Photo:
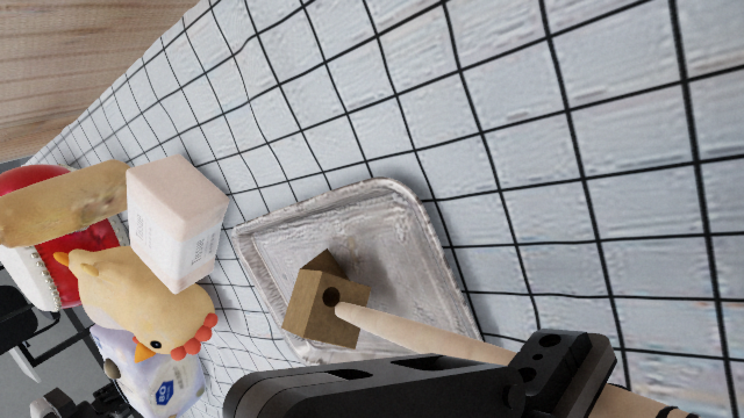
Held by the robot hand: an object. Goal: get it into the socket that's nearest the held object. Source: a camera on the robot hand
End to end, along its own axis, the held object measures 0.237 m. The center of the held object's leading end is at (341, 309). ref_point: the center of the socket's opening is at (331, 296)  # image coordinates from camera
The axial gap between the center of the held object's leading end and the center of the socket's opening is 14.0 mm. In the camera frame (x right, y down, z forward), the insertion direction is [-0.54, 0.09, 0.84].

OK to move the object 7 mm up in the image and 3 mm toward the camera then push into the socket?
Not yet. Tilt the object's rear end 6 degrees away from the camera, pivoting on its leading end. Then make that move, and slide it straight in.

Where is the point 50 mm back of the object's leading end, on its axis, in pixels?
(371, 320)

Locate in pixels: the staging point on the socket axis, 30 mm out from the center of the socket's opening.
(351, 301)

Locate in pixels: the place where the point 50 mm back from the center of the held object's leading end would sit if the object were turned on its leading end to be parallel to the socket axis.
(379, 319)

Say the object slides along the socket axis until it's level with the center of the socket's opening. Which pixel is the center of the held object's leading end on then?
(332, 307)

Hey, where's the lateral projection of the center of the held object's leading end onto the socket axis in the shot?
(340, 298)
